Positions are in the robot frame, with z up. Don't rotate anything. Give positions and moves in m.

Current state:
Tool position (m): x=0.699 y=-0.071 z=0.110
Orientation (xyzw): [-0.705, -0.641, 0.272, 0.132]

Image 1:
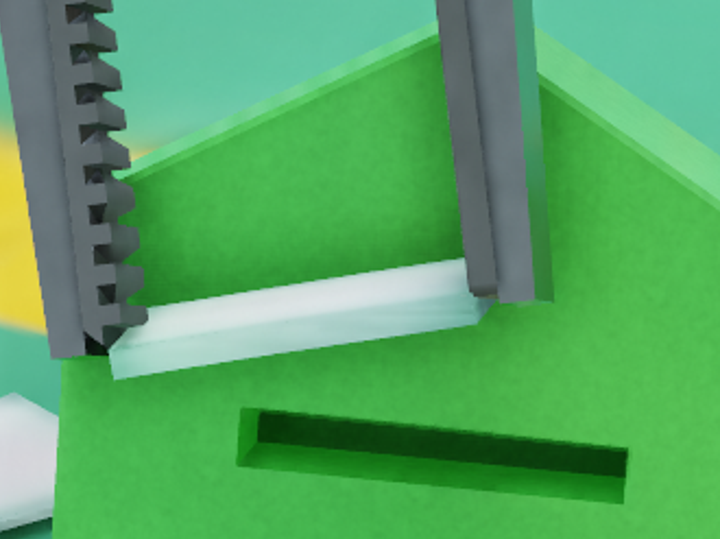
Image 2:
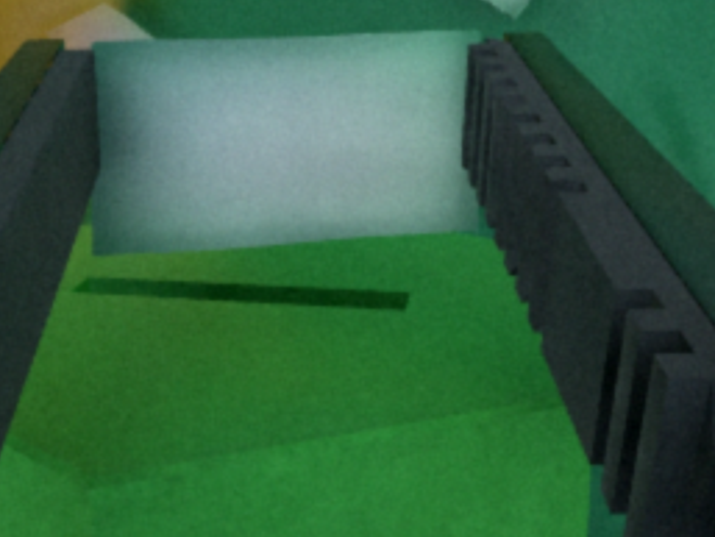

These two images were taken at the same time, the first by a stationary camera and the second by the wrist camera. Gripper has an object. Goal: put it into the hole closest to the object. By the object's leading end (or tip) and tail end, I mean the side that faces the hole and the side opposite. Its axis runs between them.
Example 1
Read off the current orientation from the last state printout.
[-0.705, -0.641, 0.272, 0.132]

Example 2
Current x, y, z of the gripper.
x=0.699 y=-0.071 z=0.110

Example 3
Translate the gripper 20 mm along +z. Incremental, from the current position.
x=0.000 y=0.000 z=0.020
